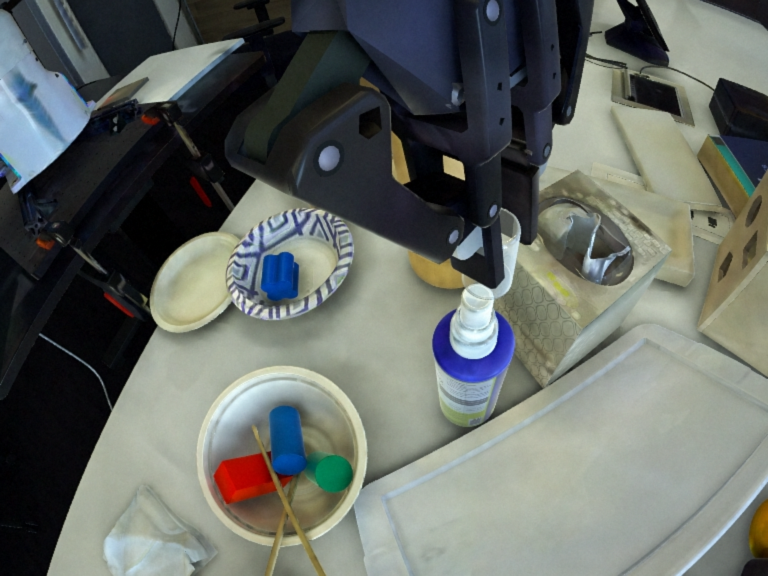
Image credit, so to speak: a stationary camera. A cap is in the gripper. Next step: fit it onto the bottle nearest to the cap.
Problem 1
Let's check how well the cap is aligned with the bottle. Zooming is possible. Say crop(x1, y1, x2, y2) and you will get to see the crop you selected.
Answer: crop(430, 250, 530, 350)
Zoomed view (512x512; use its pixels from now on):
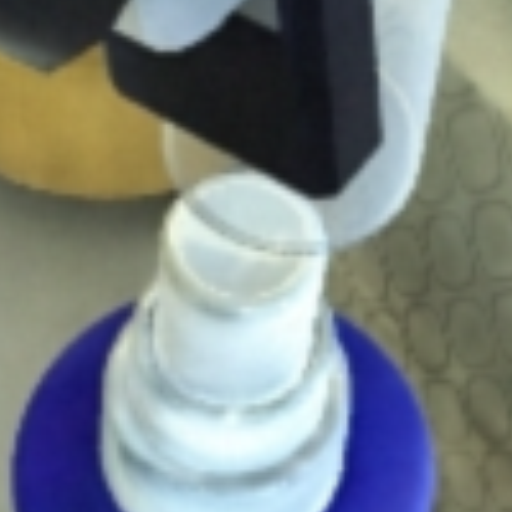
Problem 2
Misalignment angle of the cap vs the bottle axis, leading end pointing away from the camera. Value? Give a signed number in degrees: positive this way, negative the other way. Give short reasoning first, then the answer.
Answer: If it were straight, the cap would be seen about 33° from end-on
It's seen about 32° from end-on
Its tail end leans 33 - 32 = 1° towards the camera, so its leading end points away from the camera
Answer: 1
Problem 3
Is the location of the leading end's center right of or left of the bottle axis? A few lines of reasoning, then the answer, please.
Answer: Leading end at (292,141), bottle at (243,239)
Gap along the axis ≈ 17.9 mm
Pushed straight on, it lands at (282,244)
Its miss has a component of 39.5 px right
Scale that way ≈ 10.39 px/mm
Offset = 39.5 / 10.39 = 3.8 mm
Answer: right
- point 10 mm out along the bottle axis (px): (246,183)
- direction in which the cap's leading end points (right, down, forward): [0.15, 0.50, 0.85]
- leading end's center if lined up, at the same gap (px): (249,135)
